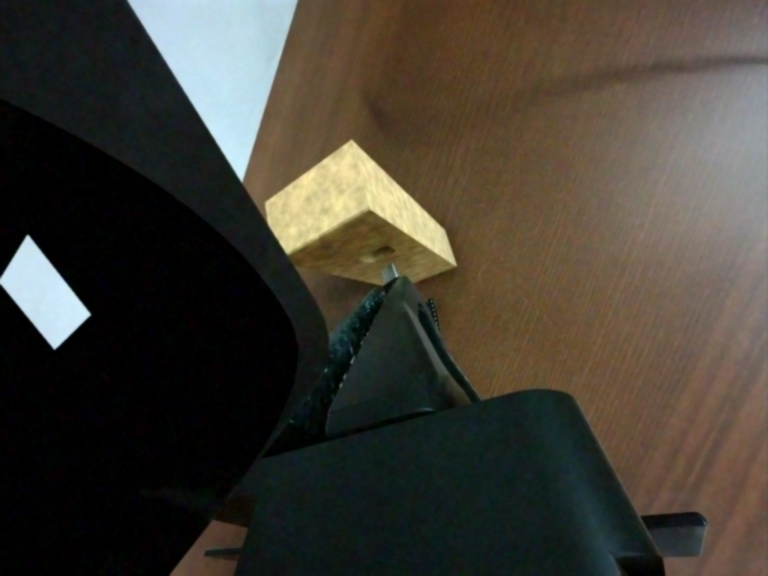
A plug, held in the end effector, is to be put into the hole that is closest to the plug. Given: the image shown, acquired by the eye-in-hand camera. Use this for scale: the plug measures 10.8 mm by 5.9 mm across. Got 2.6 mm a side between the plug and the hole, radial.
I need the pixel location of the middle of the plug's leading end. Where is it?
[387, 267]
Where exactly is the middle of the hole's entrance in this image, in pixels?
[377, 254]
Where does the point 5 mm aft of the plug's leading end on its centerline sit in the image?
[390, 276]
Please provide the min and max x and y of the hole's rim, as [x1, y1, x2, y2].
[359, 246, 395, 262]
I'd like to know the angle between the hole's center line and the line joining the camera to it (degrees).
68°
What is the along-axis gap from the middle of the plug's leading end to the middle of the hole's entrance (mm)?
7 mm
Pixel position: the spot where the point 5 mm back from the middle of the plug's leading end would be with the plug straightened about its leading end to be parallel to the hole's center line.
[390, 277]
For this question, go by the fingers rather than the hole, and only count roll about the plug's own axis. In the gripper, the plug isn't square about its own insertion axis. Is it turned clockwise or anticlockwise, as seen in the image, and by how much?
anticlockwise, 16°
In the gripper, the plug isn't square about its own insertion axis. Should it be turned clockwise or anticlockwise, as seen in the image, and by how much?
clockwise, 16°
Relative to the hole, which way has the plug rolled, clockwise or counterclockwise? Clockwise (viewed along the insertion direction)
counterclockwise
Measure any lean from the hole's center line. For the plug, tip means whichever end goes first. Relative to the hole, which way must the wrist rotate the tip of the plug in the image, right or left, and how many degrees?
Right, 5 degrees
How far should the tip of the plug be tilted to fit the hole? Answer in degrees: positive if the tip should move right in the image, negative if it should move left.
+5°
